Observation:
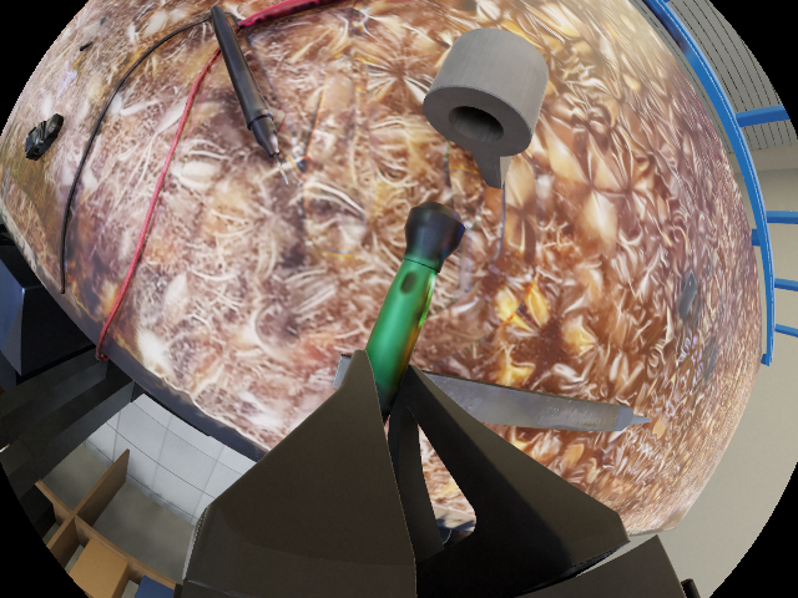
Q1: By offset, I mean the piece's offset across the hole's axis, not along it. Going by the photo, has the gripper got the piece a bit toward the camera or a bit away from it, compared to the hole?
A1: A bit toward the camera, 5.0 mm.
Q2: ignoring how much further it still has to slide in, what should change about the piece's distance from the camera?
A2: make it farther
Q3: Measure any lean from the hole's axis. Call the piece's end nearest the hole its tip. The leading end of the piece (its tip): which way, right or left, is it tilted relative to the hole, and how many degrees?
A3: Left, 2°
